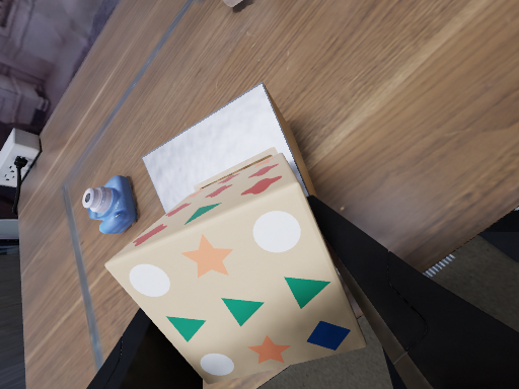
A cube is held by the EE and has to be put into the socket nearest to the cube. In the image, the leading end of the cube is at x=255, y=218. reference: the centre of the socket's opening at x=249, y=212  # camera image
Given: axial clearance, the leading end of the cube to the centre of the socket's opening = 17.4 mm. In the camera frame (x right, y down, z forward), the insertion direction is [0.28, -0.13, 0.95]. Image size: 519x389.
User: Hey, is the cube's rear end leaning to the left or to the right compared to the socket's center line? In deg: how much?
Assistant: right, 13°
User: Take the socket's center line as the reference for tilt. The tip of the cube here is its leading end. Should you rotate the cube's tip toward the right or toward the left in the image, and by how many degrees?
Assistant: Toward the right, 13°
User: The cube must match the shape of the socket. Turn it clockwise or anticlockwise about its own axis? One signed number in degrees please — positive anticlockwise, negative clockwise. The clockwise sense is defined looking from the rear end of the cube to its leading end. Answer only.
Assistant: 1
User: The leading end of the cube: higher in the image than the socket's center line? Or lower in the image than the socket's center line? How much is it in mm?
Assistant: higher, 1.0 mm
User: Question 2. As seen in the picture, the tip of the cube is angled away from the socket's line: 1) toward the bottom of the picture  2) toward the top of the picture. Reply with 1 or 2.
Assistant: 2
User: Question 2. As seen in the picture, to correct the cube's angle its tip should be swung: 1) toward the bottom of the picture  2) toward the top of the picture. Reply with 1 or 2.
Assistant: 1
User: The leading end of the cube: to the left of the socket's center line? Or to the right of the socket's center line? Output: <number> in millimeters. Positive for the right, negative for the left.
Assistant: 9.7
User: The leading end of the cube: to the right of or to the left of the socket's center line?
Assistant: right
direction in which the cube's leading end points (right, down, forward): [0.05, -0.33, 0.94]
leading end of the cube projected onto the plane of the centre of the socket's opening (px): x=263, y=212
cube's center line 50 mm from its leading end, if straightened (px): x=207, y=258
